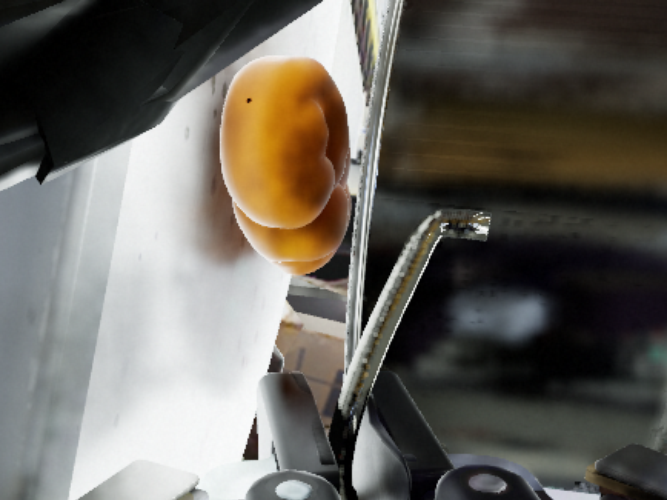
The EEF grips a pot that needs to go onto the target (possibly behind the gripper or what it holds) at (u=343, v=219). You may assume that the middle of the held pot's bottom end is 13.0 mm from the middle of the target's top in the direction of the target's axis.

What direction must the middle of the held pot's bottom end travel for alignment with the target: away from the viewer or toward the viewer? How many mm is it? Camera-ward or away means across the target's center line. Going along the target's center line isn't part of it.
Hard to tell from this view: probably between 1.0 mm away and 11.0 mm away. A closer look or another angle would help.
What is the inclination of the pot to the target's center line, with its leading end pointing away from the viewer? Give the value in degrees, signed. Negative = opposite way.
1
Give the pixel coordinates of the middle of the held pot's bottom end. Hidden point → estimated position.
(403, 188)
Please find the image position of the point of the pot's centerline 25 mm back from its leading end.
(521, 199)
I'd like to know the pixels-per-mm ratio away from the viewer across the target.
0.7
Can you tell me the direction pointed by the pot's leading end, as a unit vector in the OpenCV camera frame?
[-0.95, -0.14, 0.29]
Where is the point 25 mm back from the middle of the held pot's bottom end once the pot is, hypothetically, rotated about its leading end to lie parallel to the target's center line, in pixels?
(521, 199)
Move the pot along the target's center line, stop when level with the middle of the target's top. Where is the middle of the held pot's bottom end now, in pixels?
(345, 182)
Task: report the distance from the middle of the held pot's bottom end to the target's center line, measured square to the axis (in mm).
9.3 mm
